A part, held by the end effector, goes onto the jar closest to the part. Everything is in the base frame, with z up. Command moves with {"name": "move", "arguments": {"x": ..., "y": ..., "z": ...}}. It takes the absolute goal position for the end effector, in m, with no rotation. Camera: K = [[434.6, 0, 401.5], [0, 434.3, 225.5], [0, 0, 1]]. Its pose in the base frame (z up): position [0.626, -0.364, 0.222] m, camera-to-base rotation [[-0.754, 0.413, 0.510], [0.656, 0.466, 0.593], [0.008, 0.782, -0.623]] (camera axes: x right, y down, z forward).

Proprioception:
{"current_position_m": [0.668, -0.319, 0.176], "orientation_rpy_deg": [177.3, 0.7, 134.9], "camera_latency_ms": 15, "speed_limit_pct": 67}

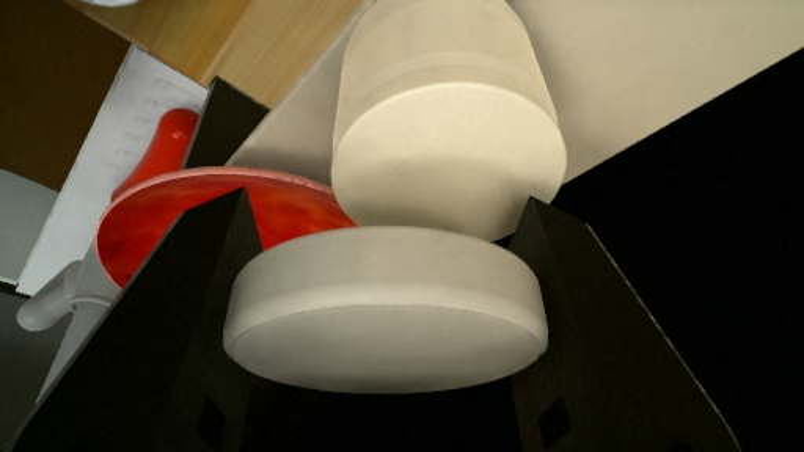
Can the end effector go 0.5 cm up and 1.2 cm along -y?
{"name": "move", "arguments": {"x": 0.668, "y": -0.331, "z": 0.181}}
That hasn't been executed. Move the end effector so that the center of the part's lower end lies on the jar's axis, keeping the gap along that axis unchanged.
{"name": "move", "arguments": {"x": 0.656, "y": -0.317, "z": 0.176}}
